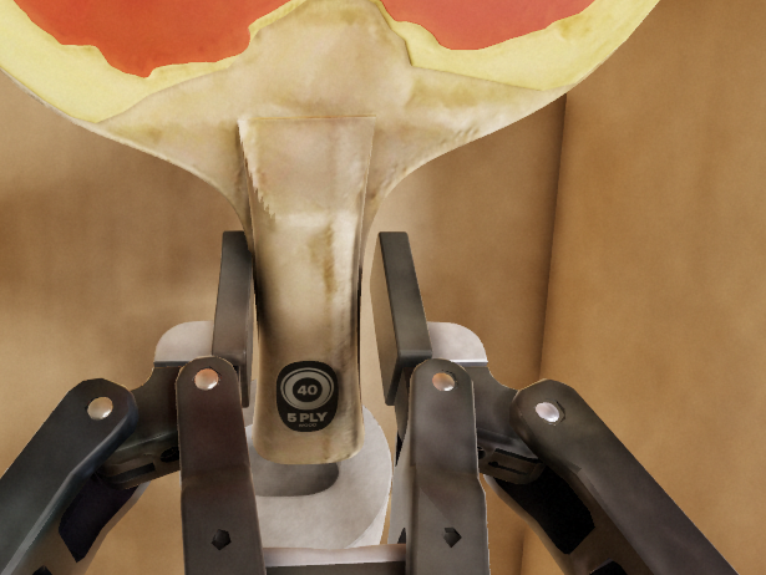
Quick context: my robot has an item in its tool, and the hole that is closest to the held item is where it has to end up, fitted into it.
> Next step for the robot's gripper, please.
Swing the item's tail end 5° toward the camera, pivoting on its leading end. Move the item 6.8 mm left and 0.6 mm away from the camera. Then push it straight in.
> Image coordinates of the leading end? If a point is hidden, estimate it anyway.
[308, 432]
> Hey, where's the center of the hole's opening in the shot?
[285, 457]
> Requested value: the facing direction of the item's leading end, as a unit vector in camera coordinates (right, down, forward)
[-0.01, 0.83, 0.55]
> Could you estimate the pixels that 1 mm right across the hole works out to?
3.2
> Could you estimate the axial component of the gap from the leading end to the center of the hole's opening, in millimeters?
14.5
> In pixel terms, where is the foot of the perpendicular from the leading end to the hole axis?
[285, 430]
